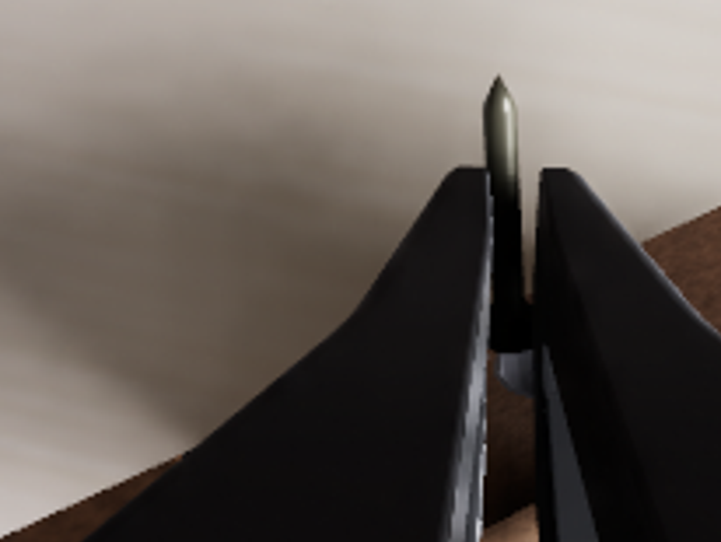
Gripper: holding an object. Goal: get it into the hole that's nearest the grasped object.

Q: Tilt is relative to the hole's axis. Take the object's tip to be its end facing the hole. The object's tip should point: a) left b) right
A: b
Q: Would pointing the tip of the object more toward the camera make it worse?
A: No
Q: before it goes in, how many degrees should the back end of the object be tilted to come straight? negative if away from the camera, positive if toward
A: -2°
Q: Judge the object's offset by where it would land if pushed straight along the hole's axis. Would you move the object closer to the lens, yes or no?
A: No
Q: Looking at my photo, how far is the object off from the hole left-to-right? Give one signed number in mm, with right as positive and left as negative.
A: -3 mm
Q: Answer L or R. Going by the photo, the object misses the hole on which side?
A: L
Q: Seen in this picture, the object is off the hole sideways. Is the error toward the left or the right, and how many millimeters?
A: Toward the left, 3 mm
